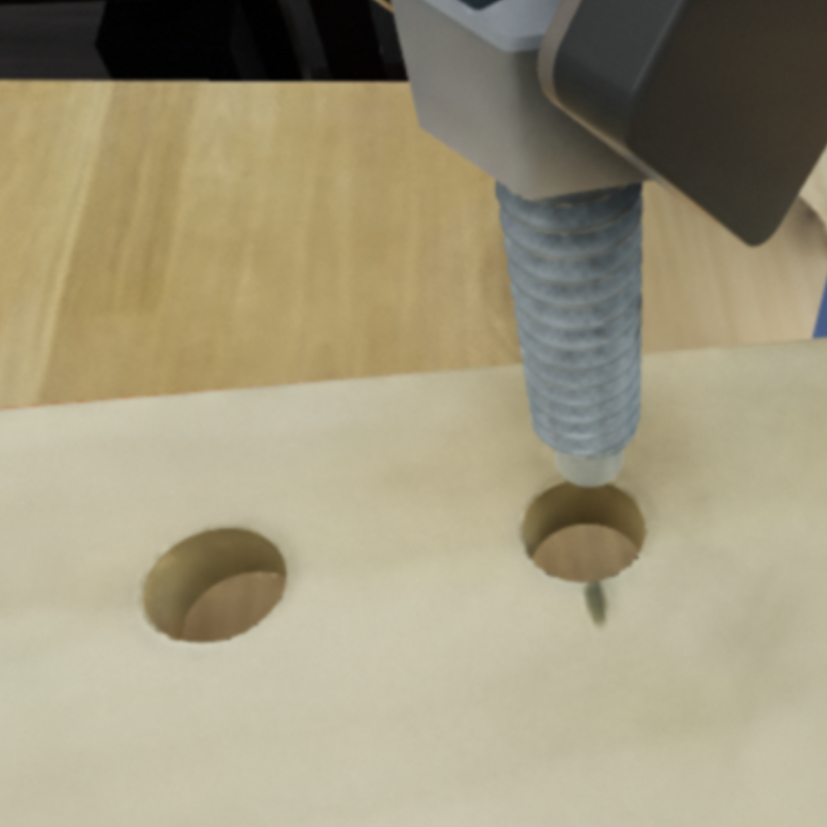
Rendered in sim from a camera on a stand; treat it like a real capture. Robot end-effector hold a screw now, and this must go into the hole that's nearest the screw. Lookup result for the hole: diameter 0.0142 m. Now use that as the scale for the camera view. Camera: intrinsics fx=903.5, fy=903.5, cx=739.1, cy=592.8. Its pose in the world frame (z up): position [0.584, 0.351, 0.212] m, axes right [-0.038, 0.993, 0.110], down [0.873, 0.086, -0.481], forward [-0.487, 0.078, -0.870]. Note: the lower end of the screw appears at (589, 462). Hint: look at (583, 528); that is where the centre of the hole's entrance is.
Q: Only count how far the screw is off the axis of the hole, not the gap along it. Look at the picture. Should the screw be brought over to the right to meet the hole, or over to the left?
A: left
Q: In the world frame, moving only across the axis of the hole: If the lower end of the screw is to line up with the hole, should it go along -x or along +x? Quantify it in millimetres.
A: 2.1 mm +x
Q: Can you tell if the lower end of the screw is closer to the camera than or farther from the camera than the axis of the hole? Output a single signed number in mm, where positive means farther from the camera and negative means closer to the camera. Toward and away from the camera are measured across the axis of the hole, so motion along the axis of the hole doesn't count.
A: +1.9
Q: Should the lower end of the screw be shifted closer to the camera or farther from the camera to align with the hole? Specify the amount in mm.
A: 1.9 mm closer
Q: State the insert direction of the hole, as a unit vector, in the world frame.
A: [0.00, 0.00, -1.00]
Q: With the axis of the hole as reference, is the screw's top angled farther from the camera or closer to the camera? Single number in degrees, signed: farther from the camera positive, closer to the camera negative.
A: -1
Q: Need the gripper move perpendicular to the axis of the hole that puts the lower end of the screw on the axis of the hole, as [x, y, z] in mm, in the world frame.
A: [2.1, -0.8, 0.0]
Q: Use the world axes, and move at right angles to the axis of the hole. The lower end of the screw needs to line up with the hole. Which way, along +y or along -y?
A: -y
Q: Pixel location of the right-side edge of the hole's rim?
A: (645, 524)
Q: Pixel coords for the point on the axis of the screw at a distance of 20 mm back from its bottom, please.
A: (580, 329)
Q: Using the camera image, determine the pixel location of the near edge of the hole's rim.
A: (587, 581)
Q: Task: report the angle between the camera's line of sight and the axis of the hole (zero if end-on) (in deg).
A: 33
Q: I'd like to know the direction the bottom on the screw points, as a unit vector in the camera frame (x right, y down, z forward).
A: [-0.10, 0.47, 0.88]
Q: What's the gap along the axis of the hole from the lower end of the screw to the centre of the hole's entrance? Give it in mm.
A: 10.2 mm
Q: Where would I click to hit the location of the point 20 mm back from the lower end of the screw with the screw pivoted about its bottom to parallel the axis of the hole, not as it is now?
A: (581, 327)
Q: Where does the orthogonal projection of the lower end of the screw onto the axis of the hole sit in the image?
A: (580, 476)
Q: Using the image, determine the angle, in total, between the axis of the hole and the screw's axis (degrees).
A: 1
